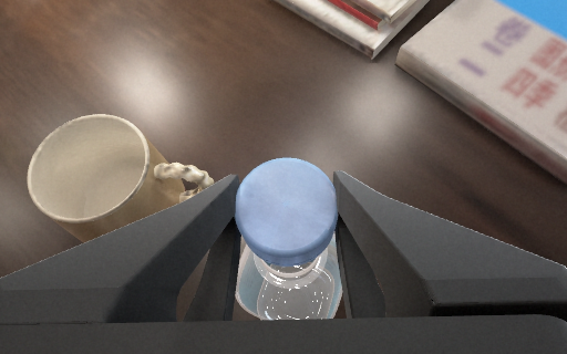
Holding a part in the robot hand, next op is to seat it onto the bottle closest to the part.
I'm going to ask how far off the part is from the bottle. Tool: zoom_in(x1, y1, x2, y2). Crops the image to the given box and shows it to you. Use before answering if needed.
zoom_in(180, 170, 350, 340)
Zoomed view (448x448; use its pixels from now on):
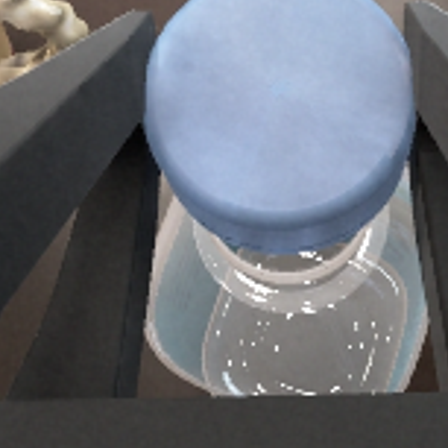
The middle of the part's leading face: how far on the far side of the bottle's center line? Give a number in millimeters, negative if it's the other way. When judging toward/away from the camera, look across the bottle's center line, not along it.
-1.9
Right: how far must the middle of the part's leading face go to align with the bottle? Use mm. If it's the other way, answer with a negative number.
-0.6
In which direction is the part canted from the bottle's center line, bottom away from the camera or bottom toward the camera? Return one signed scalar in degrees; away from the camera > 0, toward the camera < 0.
3
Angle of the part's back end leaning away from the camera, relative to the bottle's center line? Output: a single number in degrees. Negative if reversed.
-3
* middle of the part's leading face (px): (284, 129)
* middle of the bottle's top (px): (286, 184)
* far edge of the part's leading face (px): (269, 15)
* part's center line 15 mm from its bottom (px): (278, 90)
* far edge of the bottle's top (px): (276, 101)
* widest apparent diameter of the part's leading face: 251 px
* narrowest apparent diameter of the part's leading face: 240 px
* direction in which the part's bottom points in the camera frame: [0.05, 0.39, 0.92]
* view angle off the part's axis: 17 degrees
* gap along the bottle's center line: 30.5 mm
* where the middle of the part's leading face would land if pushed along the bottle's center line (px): (291, 196)
